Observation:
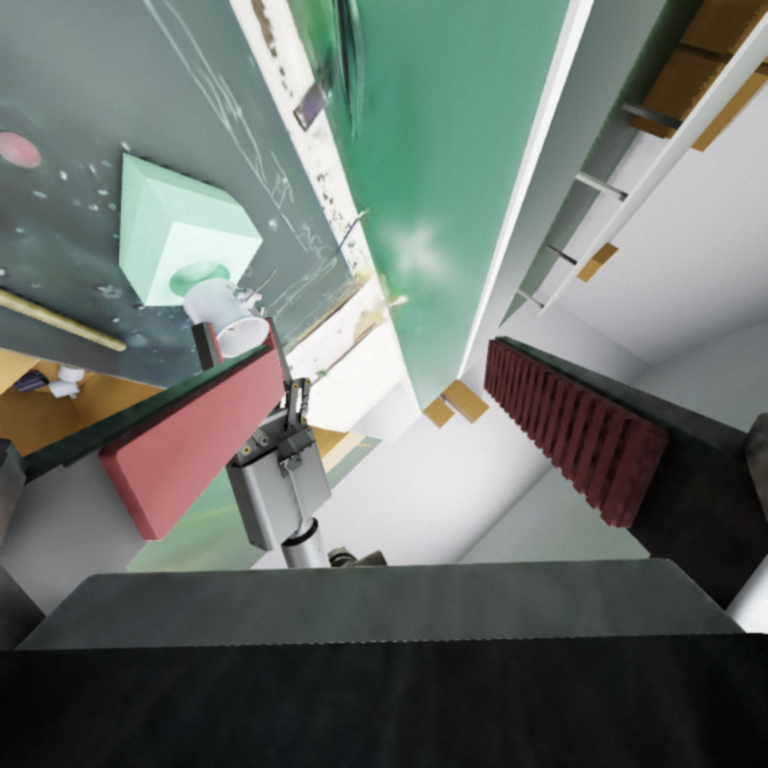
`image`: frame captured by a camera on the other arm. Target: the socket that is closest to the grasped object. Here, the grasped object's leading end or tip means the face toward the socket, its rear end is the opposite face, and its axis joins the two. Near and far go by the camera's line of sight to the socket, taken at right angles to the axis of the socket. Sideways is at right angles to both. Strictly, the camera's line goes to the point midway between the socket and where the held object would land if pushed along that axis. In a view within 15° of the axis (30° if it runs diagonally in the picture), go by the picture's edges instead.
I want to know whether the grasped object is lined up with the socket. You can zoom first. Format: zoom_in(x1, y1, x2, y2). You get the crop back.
zoom_in(120, 230, 260, 370)
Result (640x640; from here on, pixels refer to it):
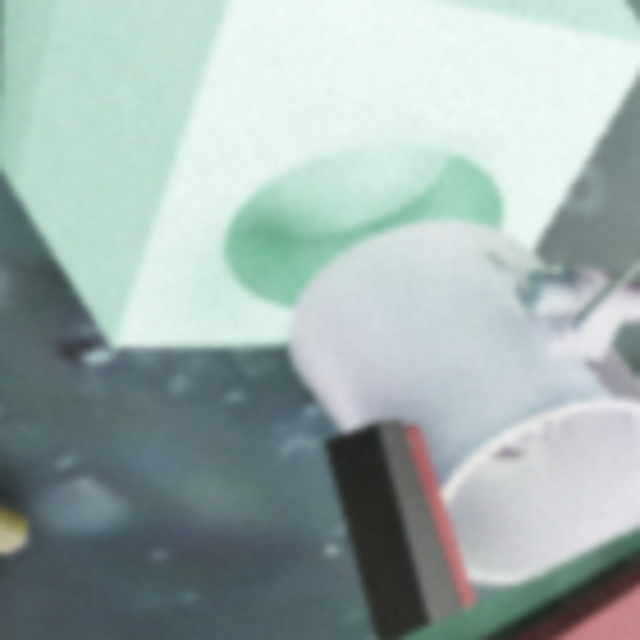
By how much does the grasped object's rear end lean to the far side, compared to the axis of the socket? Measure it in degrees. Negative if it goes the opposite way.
-10
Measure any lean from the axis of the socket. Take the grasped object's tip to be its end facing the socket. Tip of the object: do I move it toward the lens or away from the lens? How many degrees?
Toward the lens, 10°
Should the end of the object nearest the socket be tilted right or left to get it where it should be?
right
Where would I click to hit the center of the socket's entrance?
(373, 233)
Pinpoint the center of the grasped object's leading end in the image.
(427, 320)
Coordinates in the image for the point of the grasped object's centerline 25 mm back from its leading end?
(488, 399)
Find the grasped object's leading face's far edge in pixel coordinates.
(474, 391)
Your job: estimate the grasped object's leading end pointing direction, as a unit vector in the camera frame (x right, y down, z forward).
[-0.65, -0.75, 0.14]
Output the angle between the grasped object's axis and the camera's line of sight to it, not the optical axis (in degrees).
49
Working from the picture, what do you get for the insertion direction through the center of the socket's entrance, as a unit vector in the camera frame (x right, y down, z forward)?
[-0.53, -0.85, 0.01]
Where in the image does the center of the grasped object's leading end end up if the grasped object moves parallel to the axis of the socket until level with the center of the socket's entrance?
(373, 234)
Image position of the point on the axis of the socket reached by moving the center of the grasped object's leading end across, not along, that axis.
(427, 320)
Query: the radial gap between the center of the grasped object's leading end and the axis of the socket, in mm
0
